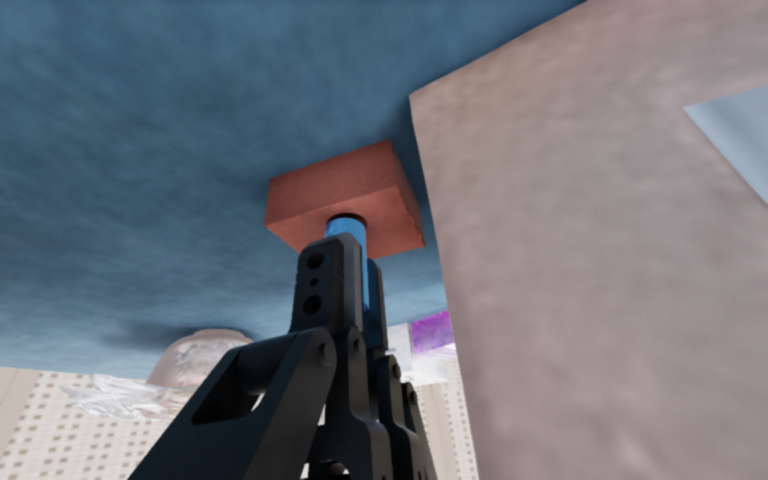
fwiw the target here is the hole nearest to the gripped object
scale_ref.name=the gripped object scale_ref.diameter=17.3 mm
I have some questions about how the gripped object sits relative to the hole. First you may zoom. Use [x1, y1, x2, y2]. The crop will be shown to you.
[300, 180, 400, 280]
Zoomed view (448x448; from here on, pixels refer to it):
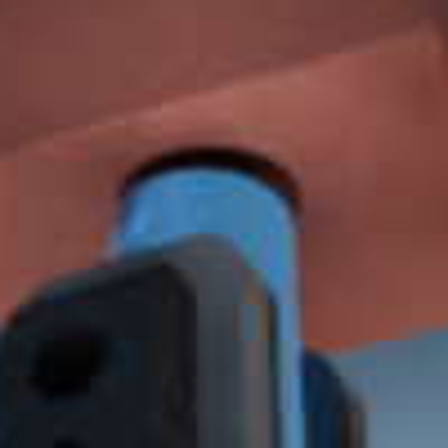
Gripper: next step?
Tilt the gripped object's tail end 5 deg to the far side, pivoting on its leading end. Shift the gripped object 1 mm right and 1 mm to the far side. Then slide it straight in.
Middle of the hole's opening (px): (209, 202)
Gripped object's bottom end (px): (202, 225)
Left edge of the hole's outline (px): (115, 204)
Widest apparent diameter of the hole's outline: 187 px
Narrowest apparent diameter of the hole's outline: 105 px
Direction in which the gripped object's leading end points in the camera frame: [-0.07, -0.80, 0.60]
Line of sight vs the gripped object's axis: 51 deg
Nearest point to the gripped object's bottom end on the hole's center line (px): (210, 232)
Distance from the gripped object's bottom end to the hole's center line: 2 mm
